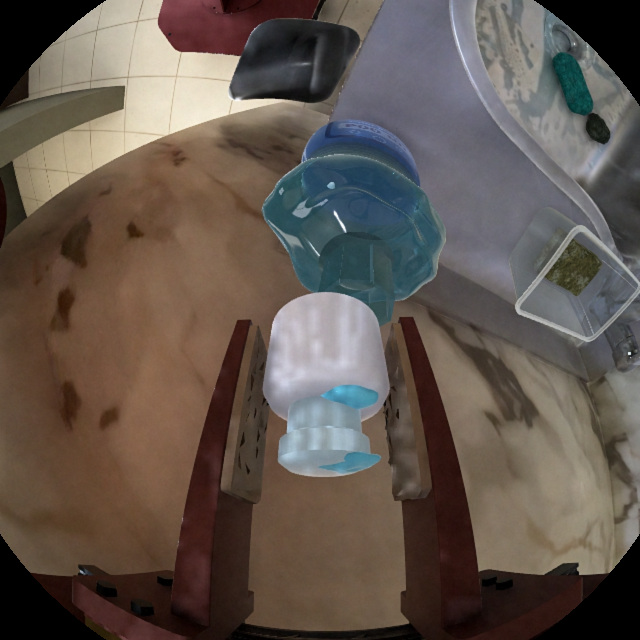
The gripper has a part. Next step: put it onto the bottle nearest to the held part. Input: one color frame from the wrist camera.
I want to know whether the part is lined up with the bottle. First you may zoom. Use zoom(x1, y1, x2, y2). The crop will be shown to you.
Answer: zoom(230, 210, 570, 550)
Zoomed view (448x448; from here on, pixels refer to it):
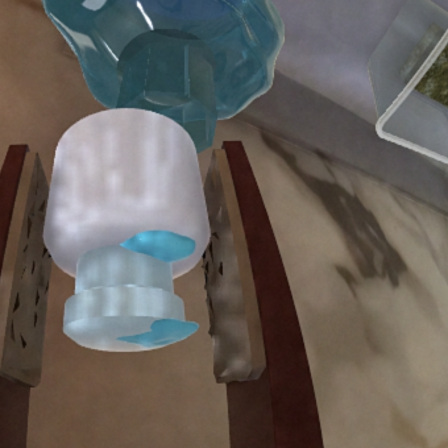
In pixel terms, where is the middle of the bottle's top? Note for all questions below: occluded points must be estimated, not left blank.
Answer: (165, 129)
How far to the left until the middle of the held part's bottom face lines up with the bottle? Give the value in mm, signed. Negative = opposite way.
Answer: -8.2
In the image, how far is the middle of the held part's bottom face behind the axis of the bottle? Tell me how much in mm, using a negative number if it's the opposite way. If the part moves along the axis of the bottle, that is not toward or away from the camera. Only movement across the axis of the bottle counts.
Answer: -0.4
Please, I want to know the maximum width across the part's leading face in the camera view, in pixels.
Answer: 141
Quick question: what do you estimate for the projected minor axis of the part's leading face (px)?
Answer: 97
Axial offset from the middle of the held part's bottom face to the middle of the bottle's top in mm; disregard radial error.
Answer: 12.0 mm
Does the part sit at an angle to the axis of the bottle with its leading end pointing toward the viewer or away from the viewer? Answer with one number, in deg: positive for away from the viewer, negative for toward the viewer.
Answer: 5
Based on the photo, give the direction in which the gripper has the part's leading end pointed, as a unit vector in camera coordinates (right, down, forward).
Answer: [0.00, -0.70, 0.72]
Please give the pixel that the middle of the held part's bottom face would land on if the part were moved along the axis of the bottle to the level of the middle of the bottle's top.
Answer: (131, 125)
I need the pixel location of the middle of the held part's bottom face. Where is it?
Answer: (125, 164)
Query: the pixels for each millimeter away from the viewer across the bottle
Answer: 2.9
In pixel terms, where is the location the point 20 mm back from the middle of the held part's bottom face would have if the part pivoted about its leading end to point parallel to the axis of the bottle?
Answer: (112, 247)
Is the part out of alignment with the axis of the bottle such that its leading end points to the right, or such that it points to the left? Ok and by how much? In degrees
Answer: 7° left
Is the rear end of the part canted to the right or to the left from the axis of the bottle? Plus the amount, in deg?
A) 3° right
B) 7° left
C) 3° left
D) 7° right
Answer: D
